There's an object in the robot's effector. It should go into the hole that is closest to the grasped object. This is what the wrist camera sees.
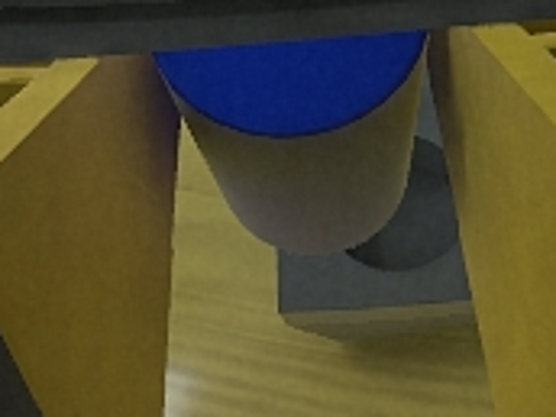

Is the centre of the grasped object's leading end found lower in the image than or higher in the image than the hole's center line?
Lower
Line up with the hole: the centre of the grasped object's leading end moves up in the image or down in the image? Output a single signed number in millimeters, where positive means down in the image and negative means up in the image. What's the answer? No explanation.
-10
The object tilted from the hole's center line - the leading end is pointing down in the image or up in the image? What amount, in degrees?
0 degrees
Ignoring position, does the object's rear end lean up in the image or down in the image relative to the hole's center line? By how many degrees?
0 degrees
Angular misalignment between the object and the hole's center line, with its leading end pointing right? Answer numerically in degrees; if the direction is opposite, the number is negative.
0
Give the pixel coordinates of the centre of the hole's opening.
(395, 201)
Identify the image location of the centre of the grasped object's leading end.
(313, 166)
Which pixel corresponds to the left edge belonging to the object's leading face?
(220, 165)
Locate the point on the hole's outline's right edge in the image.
(469, 198)
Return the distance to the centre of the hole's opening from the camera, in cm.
20.9 cm
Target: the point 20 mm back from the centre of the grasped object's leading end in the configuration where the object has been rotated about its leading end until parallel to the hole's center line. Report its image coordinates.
(306, 125)
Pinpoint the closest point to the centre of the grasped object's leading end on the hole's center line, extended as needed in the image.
(406, 106)
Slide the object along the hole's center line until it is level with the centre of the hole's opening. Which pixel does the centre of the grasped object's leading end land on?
(329, 245)
